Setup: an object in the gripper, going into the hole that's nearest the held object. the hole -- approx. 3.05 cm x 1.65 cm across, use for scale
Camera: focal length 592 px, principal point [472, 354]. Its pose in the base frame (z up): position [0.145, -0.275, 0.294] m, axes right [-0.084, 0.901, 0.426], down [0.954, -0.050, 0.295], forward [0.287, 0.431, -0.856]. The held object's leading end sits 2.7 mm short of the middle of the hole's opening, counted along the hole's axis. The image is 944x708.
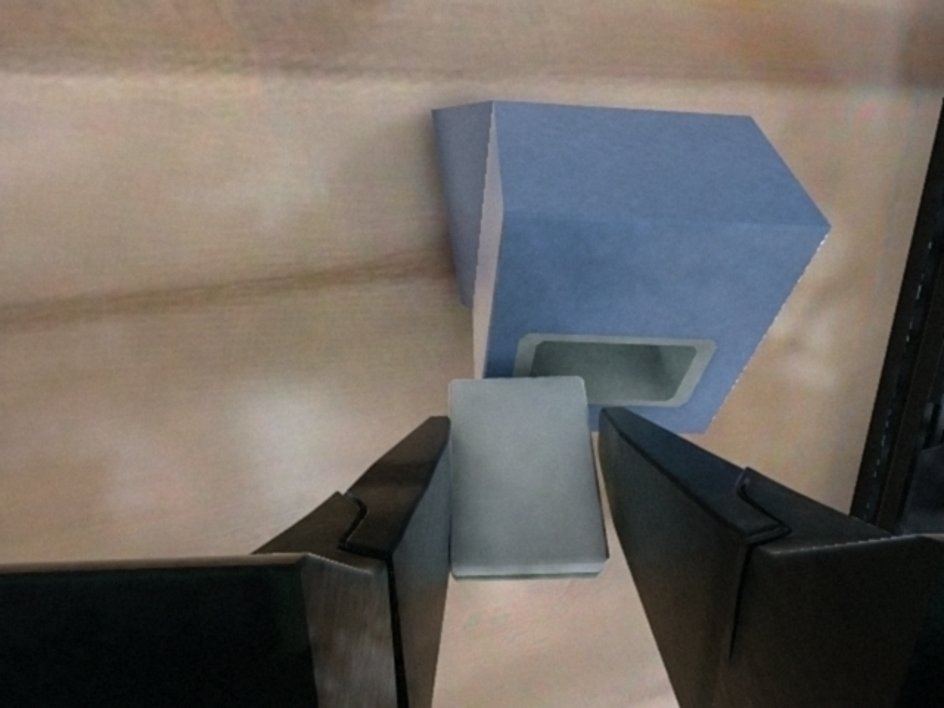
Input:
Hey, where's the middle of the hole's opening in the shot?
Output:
[608, 372]

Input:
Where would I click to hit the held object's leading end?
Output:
[514, 390]

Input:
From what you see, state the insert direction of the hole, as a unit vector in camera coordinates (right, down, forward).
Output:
[-0.02, -0.73, 0.68]

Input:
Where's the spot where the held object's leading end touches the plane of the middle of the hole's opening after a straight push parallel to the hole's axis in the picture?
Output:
[513, 379]

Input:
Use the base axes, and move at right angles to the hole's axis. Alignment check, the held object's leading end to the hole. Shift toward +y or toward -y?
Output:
+y

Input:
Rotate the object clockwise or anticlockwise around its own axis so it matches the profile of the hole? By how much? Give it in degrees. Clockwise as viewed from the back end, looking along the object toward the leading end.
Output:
5 degrees clockwise

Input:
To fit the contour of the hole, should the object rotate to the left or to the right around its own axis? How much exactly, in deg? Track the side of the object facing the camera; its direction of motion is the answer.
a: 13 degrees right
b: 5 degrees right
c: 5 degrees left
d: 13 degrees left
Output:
b

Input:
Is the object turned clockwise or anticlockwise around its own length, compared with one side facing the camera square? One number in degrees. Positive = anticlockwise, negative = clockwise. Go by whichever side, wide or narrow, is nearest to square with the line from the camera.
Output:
-4

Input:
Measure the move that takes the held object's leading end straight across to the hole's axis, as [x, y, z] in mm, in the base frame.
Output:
[-3.2, 16.1, 8.3]

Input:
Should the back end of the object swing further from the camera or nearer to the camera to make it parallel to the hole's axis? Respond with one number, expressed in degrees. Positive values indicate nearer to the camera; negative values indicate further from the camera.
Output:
8

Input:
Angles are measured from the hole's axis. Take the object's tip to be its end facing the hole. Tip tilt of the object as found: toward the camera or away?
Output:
As found, the tip is tilted 8° toward the camera.

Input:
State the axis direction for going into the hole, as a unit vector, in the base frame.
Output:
[-0.50, 0.31, -0.80]

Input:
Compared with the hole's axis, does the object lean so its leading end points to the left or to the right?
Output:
Right

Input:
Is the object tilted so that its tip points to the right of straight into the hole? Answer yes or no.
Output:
yes
